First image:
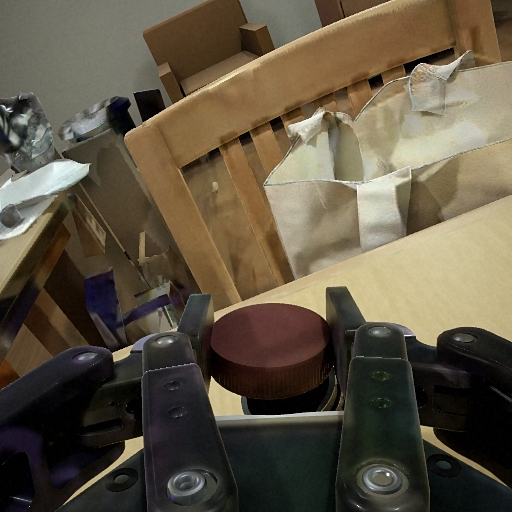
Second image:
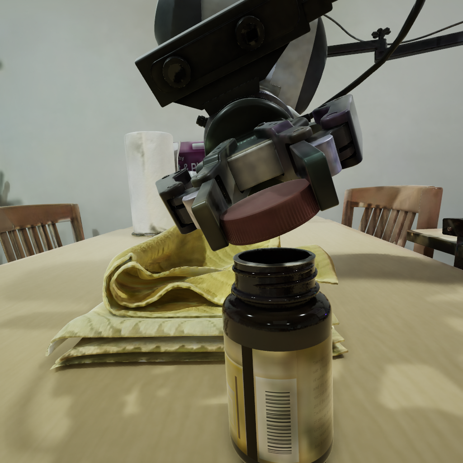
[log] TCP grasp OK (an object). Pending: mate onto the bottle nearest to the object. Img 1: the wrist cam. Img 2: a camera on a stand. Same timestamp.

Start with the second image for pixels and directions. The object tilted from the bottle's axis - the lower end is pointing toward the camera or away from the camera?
away

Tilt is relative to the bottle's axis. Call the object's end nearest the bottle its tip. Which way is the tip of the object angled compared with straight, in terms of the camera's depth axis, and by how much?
Away from the camera, 11°

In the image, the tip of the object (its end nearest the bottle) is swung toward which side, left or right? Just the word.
right

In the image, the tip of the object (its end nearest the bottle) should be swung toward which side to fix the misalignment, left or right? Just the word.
left

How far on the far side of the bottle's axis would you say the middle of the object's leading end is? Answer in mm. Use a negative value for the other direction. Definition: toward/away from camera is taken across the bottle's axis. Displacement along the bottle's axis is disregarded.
0.1
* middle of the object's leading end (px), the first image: (270, 358)
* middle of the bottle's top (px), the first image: (286, 386)
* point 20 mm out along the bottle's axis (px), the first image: (265, 347)
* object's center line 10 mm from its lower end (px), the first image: (269, 332)
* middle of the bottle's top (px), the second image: (273, 255)
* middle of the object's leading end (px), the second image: (273, 221)
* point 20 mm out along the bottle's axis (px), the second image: (271, 208)
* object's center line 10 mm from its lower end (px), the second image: (264, 199)
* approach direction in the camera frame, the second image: [0.06, 0.99, 0.13]
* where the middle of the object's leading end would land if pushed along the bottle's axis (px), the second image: (274, 254)
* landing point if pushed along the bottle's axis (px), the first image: (285, 386)
